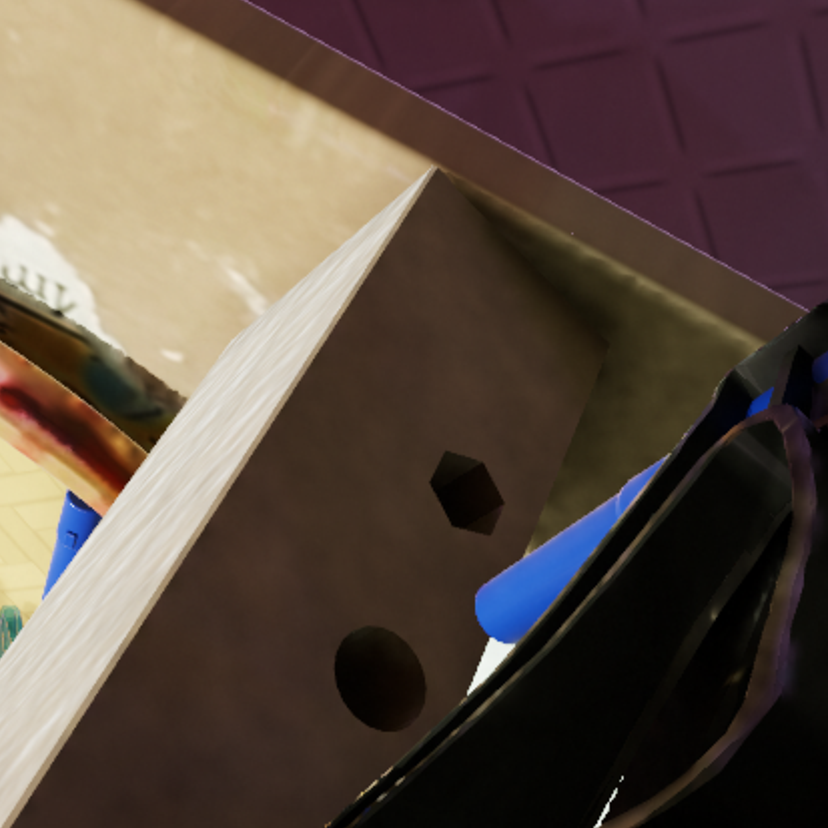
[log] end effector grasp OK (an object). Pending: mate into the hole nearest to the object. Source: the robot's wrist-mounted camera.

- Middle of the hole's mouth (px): (381, 678)
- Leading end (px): (500, 614)
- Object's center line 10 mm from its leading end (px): (568, 571)
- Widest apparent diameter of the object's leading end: 68 px
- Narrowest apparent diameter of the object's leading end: 47 px
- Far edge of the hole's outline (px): (418, 659)
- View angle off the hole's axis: 40°
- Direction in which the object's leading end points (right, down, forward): [-0.68, 0.41, 0.61]

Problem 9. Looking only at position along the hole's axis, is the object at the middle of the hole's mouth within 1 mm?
No
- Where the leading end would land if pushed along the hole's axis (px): (369, 681)
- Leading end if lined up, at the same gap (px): (512, 612)

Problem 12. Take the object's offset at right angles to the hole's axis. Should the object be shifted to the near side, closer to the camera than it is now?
No

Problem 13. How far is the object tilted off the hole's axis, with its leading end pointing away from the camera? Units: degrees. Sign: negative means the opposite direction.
0
